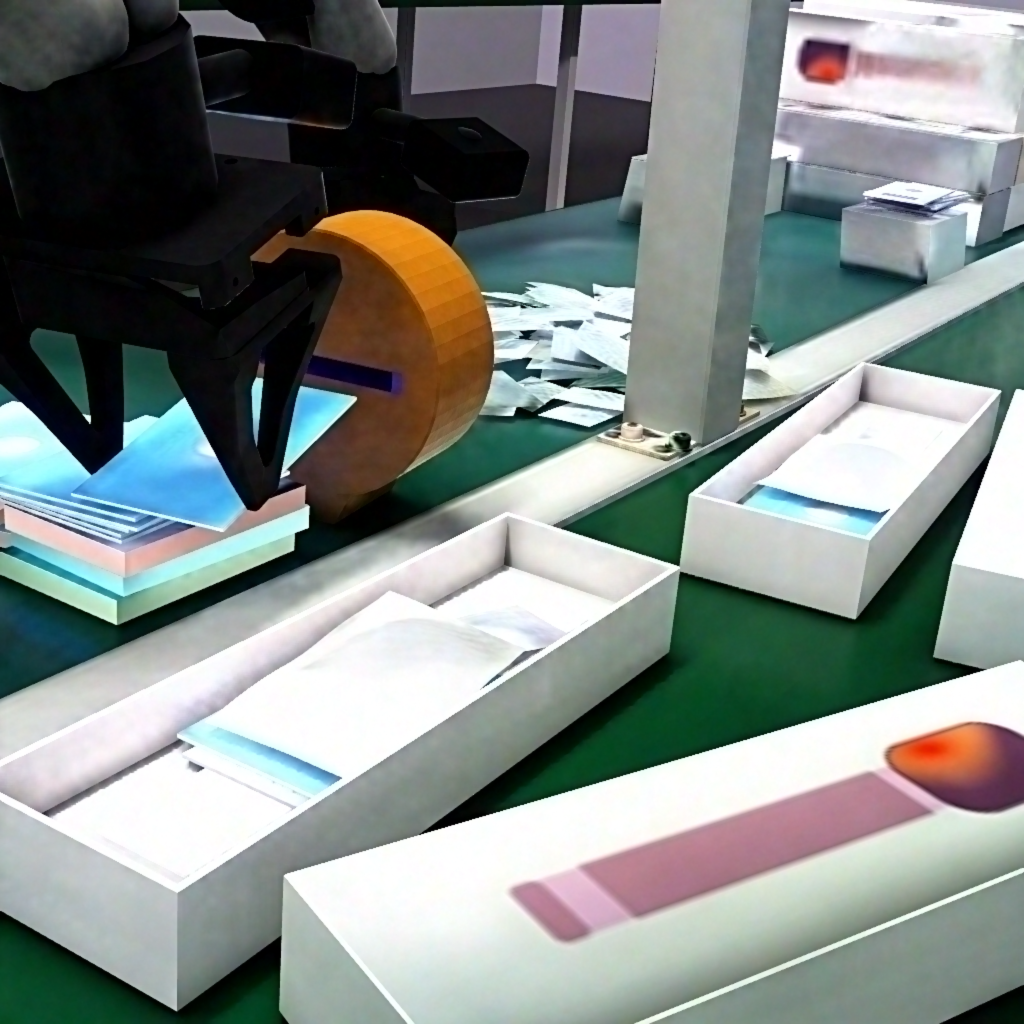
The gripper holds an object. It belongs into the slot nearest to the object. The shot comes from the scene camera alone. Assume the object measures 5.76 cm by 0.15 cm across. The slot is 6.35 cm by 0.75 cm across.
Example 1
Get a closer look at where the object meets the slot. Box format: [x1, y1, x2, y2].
[80, 100, 520, 540]
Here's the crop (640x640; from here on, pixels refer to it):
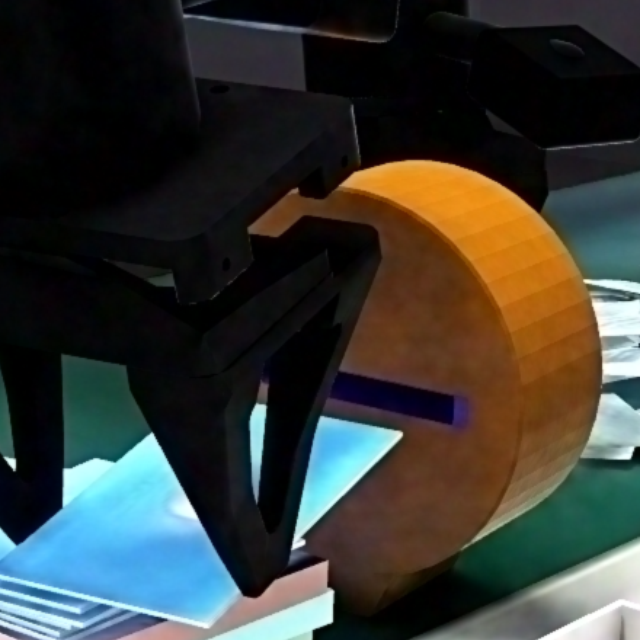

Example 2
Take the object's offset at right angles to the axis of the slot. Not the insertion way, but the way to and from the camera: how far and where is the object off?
3.3 mm too close to the camera

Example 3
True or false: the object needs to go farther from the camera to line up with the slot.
True

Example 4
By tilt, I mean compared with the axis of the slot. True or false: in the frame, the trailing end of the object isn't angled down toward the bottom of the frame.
False

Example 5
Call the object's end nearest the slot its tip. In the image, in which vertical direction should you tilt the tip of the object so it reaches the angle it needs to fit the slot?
Down

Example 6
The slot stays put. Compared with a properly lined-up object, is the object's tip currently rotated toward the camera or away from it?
The tip is rotated 6.3° toward the camera.

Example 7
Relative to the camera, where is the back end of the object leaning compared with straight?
Away from the camera

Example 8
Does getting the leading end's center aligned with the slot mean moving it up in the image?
Yes

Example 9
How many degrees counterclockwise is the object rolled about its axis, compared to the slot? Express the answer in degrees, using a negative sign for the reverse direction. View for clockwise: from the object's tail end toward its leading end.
1.2
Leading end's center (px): (299, 413)
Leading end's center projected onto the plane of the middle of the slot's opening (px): (357, 388)
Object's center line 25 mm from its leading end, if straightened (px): (242, 438)
